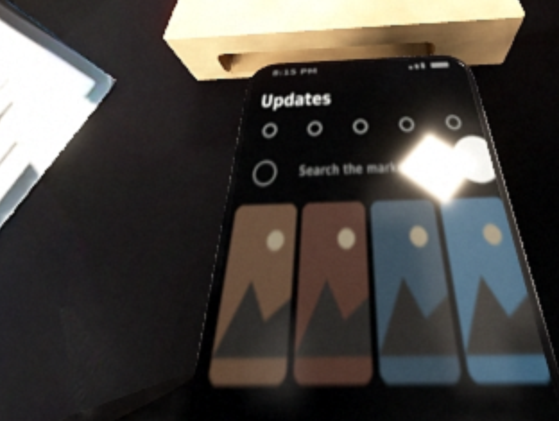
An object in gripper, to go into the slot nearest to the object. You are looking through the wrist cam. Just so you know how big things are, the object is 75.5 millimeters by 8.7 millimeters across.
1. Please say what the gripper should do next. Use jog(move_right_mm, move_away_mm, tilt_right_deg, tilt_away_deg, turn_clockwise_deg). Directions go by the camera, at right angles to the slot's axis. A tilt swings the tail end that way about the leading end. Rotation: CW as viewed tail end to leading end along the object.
jog(-11.7, 4.2, 0, 0, -1)
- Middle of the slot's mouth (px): (325, 58)
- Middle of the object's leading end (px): (357, 62)
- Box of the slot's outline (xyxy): [214, 41, 436, 73]
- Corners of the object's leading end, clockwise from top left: (262, 61), (455, 51), (451, 64), (267, 73)
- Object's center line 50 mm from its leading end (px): (365, 227)
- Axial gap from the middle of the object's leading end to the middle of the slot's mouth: 4.8 mm
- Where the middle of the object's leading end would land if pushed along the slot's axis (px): (357, 51)
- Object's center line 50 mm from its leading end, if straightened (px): (364, 227)
